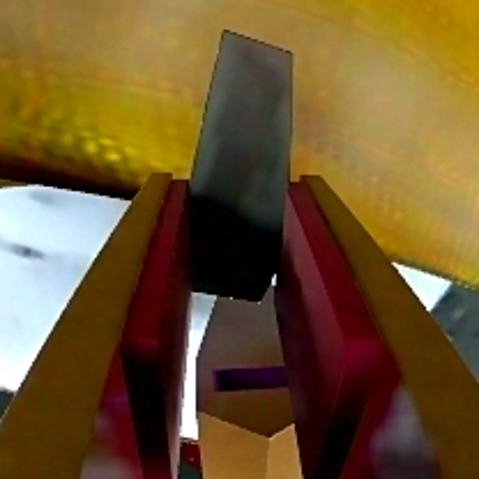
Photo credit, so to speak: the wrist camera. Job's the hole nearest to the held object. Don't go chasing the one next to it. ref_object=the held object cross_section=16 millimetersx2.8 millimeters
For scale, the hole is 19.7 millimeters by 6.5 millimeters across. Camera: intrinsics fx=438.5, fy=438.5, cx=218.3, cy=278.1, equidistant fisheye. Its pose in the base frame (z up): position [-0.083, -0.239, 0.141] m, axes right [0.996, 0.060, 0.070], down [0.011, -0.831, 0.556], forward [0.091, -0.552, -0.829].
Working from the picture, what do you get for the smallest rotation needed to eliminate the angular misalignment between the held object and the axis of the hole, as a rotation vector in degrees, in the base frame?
[4, 0, 5]
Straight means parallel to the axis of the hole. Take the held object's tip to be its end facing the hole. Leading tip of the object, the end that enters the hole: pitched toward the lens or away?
Toward the lens
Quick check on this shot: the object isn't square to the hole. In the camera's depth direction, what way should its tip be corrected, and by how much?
Away from the camera, 5°
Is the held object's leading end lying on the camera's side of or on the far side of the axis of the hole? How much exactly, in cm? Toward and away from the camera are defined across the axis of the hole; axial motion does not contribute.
Camera's side, 0.82 cm
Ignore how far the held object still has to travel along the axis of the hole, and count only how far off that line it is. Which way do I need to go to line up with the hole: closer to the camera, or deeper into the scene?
Deeper into the scene.
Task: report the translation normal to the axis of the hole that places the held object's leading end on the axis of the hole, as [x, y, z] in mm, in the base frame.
[6.5, 0.6, -7.4]
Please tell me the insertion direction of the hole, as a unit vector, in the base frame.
[0.09, -1.00, 0.00]
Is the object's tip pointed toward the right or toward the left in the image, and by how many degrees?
Toward the left, 4°
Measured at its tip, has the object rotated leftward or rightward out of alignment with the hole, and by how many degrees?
Leftward, 4°
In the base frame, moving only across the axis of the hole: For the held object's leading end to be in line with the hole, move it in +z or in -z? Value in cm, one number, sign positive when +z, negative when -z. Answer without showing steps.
-0.74
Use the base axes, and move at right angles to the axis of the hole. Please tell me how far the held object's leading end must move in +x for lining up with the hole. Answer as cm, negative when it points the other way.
0.65
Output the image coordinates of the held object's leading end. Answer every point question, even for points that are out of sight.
(233, 298)
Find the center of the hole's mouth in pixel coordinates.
(260, 378)
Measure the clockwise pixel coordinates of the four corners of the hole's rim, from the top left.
(216, 370), (300, 365), (305, 385), (217, 391)
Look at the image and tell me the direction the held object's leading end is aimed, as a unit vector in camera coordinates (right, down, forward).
[-0.04, 0.87, 0.50]
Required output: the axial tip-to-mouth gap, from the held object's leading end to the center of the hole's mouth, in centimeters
2.87 cm
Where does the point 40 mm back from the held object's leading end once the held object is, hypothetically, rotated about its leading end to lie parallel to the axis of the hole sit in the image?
(228, 56)
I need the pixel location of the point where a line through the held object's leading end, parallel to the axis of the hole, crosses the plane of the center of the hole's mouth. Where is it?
(235, 405)
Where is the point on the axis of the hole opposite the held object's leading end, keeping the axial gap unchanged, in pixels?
(264, 273)
